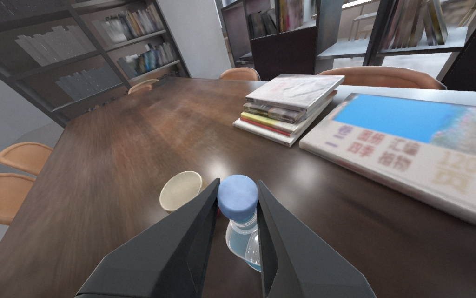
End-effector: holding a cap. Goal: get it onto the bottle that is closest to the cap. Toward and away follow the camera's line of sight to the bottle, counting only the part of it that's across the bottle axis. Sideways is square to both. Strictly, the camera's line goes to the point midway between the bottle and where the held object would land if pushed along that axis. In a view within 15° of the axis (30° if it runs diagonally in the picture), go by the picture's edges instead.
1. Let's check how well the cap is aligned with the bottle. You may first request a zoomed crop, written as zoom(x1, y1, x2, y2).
zoom(190, 170, 290, 270)
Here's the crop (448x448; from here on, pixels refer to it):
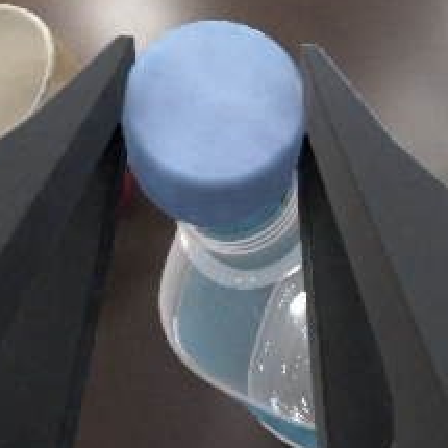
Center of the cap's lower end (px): (213, 138)
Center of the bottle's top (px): (230, 168)
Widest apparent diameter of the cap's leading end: 171 px
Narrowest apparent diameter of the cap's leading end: 165 px
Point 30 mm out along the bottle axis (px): (186, 85)
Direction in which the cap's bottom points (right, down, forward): [-0.01, 0.71, 0.70]
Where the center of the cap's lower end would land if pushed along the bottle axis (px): (231, 171)

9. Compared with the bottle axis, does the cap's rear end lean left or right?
Right

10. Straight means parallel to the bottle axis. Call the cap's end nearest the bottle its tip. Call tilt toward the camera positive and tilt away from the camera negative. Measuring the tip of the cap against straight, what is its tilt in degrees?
-9°

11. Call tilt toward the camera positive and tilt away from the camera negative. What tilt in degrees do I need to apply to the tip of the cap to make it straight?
+9°
